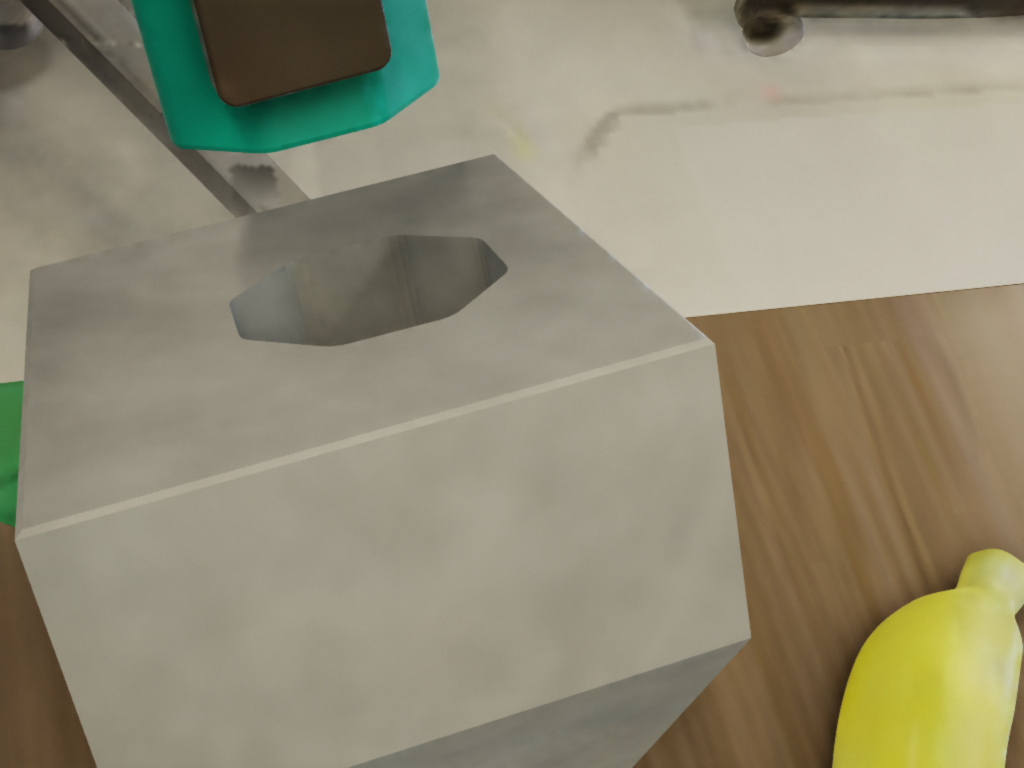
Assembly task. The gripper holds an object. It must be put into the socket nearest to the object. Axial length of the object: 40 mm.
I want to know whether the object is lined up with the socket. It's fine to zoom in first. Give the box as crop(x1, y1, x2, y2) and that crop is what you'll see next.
crop(0, 0, 610, 610)
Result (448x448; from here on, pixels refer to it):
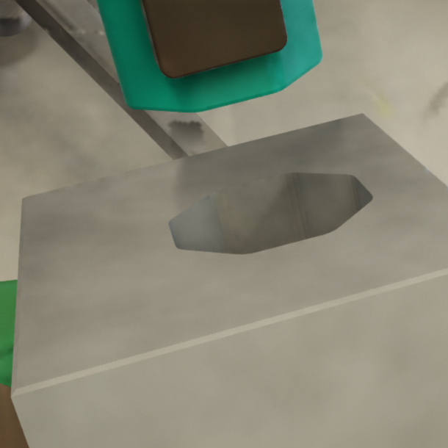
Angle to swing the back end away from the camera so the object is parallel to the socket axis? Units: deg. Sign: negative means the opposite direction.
5
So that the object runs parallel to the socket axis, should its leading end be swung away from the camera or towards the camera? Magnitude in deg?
Towards, 5°
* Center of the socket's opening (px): (269, 210)
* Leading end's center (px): (221, 73)
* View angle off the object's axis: 72°
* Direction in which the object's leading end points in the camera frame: [0.16, 0.85, 0.50]
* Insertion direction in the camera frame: [0.17, 0.89, 0.42]
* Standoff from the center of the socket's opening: 28.7 mm
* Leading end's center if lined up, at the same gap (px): (237, 69)
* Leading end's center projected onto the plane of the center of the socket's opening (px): (254, 213)
